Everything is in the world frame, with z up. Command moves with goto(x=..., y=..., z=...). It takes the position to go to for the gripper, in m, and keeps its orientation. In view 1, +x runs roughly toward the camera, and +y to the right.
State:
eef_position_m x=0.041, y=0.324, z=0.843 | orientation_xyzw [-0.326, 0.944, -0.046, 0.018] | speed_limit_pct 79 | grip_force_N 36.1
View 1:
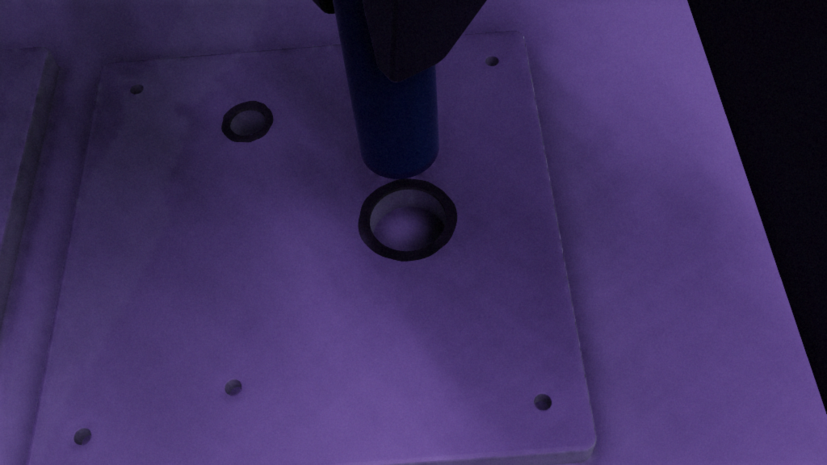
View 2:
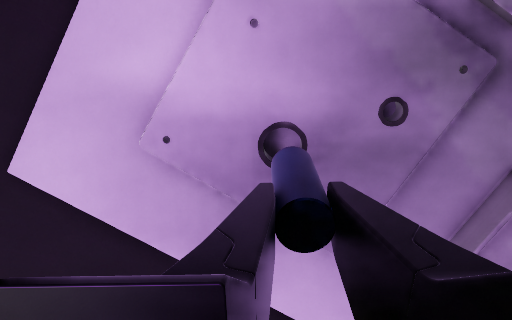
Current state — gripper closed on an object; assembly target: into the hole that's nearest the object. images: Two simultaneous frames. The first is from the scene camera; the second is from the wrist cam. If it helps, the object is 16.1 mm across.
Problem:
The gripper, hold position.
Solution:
goto(x=0.041, y=0.324, z=0.843)
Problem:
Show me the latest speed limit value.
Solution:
79%
